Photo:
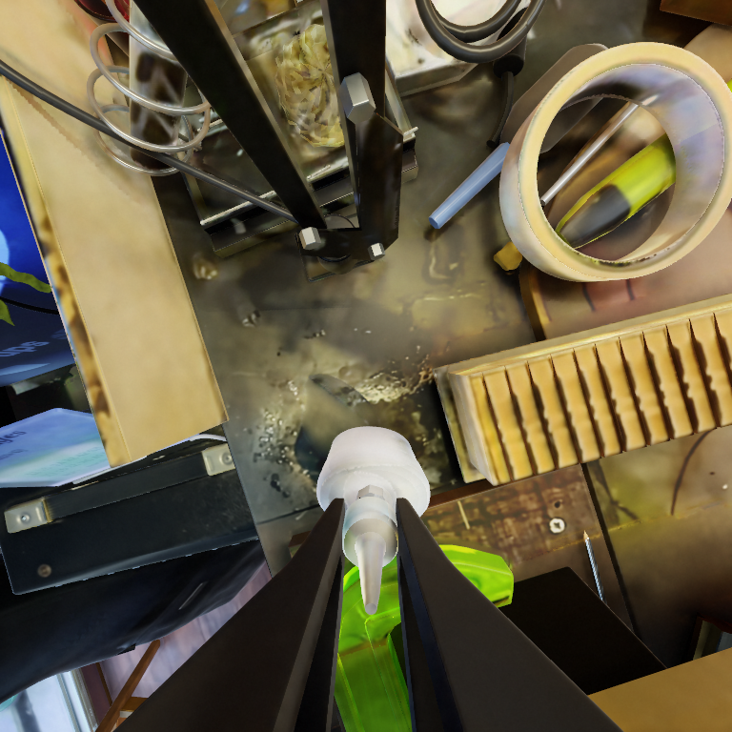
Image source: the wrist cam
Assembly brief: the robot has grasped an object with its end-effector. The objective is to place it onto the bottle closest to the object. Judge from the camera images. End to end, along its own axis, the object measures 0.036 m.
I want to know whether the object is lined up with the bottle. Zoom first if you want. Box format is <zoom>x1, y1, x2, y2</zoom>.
<zoom>280, 420, 490, 630</zoom>
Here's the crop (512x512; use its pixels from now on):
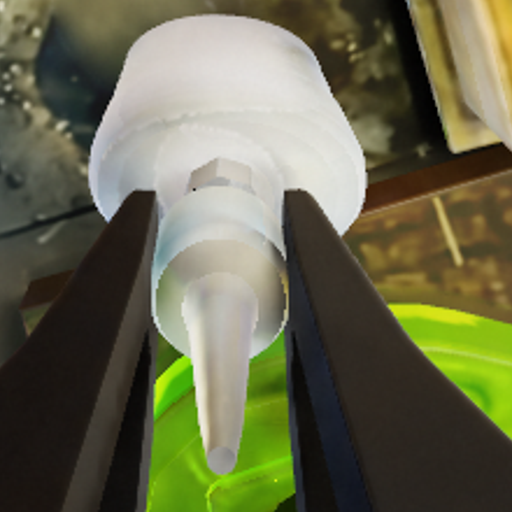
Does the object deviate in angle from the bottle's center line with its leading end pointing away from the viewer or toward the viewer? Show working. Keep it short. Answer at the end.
If it were straight, the object would be seen about 25° from end-on
It's seen about 27° from end-on
Its tail end leans 27 - 25 = 2° away from the viewer, so its leading end points toward the viewer
=> Toward
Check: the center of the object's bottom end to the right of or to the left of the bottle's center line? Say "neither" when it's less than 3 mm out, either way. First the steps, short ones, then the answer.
Leading end at (220, 251), bottle at (223, 219)
Gap along the axis ≈ 15.5 mm
Pushed straight on, it lands at (220, 200)
Its miss has a component of 3.3 px to the left
Scale that way ≈ 7.07 px/mm
Offset = 3.3 / 7.07 = 0.5 mm
=> neither
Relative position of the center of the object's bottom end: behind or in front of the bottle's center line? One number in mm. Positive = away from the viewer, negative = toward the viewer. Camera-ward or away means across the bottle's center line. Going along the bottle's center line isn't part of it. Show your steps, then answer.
Leading end at (220, 251), bottle at (223, 219)
Gap along the axis ≈ 15.5 mm
Pushed straight on, it lands at (220, 200)
Its miss has a component of 19.0 px toward the viewer
Scale that way ≈ 7.02 px/mm
Offset = 19.0 / 7.02 = 2.7 mm
=> -2.7
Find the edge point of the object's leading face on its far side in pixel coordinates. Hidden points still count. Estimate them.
(219, 315)
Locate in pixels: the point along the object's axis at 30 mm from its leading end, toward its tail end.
(221, 416)
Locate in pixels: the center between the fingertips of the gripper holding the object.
(220, 229)
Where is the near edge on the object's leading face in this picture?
(220, 185)
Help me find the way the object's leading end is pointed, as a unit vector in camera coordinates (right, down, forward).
[0.01, -0.05, 1.00]
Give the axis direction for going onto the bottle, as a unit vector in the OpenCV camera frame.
[0.02, -0.02, 1.00]
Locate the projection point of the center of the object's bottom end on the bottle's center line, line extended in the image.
(223, 272)
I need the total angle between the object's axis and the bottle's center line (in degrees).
2 degrees
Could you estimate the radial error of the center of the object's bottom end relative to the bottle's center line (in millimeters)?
2.7 mm
